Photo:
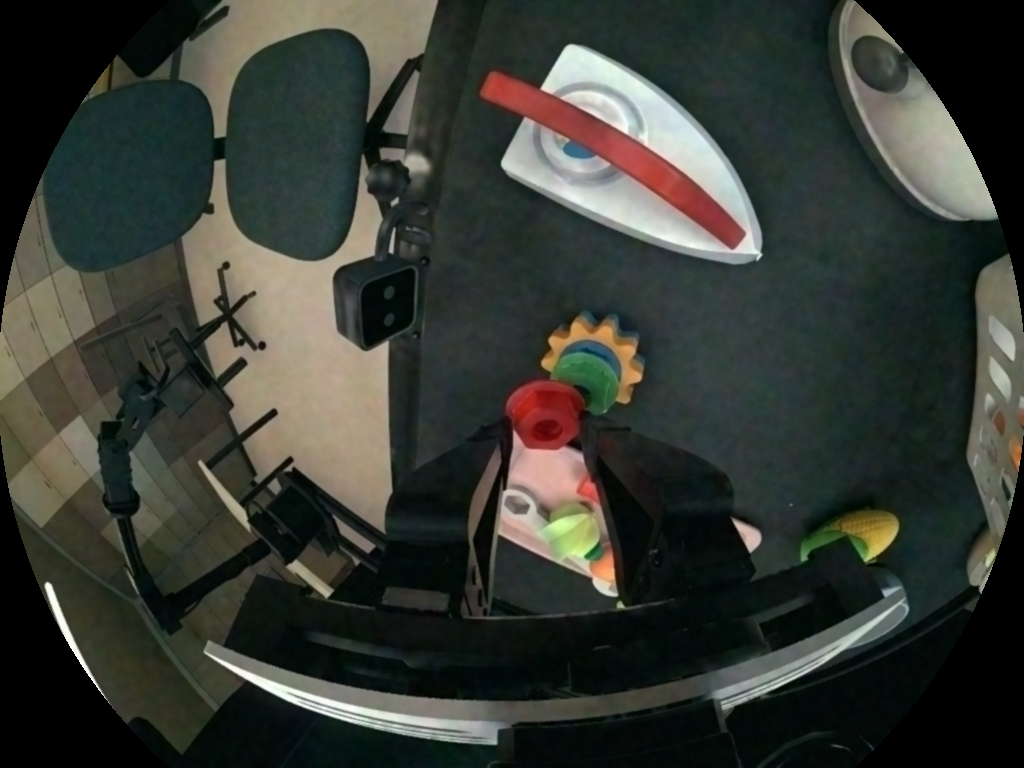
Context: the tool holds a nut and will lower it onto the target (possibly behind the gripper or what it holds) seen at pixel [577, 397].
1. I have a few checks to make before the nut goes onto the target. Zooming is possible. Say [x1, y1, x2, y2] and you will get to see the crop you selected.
[480, 300, 670, 490]
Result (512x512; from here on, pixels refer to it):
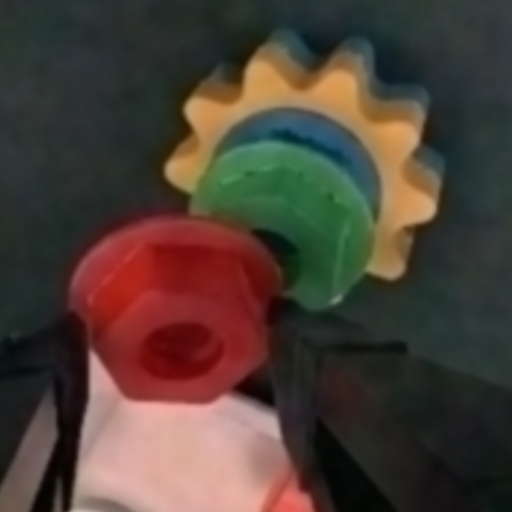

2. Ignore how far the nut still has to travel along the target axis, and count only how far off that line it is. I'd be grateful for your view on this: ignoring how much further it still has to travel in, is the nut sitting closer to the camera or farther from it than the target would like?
farther

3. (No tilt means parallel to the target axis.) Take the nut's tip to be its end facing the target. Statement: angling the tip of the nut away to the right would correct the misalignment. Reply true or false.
true

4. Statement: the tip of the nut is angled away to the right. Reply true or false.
false

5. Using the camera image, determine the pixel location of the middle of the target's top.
(263, 262)

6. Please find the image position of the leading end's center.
(175, 296)

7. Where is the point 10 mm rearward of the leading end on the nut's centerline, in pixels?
(180, 340)

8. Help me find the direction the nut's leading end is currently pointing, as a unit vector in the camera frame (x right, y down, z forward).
[-0.01, -0.63, 0.78]

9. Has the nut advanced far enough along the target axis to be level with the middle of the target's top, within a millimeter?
No

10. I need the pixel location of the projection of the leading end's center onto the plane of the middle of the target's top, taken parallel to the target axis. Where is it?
(203, 247)
